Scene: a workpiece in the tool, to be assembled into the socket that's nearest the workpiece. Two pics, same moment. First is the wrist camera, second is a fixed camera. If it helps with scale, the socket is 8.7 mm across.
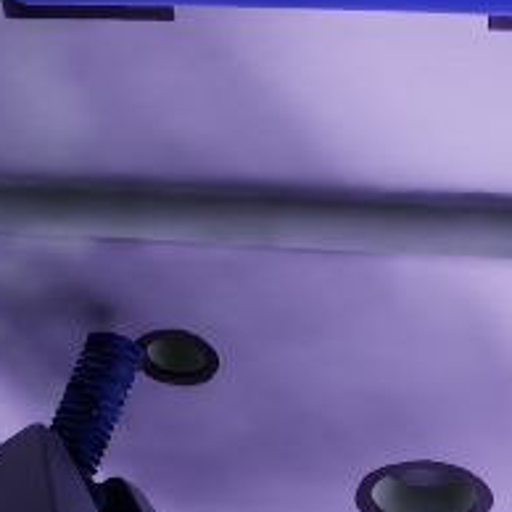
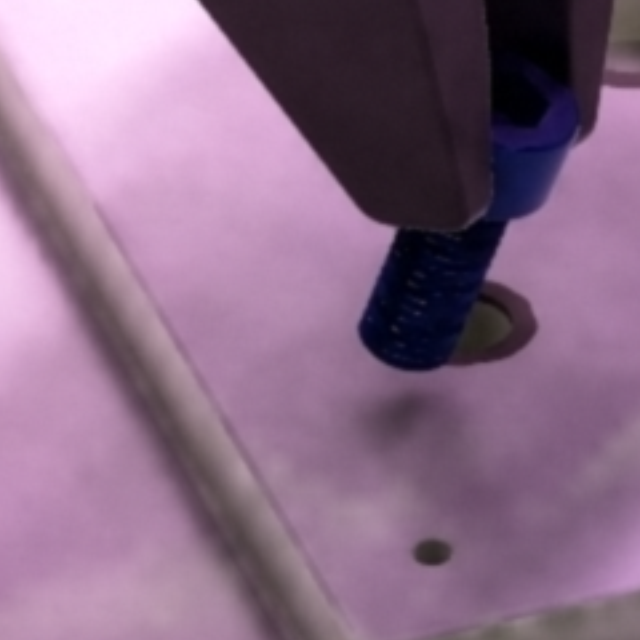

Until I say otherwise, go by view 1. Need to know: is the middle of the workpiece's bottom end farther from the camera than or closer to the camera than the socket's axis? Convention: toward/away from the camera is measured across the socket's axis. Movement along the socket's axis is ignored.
Closer
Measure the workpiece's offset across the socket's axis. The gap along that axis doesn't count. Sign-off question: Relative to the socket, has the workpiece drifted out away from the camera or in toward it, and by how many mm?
In toward the camera, 5.8 mm
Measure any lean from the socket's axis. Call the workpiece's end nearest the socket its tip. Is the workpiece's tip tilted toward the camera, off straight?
Yes.
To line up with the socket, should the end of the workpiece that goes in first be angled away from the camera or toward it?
away
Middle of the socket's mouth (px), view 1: [175, 358]
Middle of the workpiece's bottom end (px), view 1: [116, 344]
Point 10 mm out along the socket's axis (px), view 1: [162, 414]
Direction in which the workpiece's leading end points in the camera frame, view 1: [0.37, -0.81, 0.45]
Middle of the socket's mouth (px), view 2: [461, 321]
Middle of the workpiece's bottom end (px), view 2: [404, 341]
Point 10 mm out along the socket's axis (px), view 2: [461, 226]
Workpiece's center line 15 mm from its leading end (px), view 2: [458, 213]
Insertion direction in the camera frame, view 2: [0.00, 0.83, 0.56]
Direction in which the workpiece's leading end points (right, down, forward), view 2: [-0.29, 0.73, 0.62]
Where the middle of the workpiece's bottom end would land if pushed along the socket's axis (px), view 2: [404, 384]
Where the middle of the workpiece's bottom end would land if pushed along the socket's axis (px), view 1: [123, 319]
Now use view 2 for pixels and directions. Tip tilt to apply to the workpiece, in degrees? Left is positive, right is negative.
-17.1°
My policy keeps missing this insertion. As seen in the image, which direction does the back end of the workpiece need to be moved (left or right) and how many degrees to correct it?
Left, 17.1 degrees
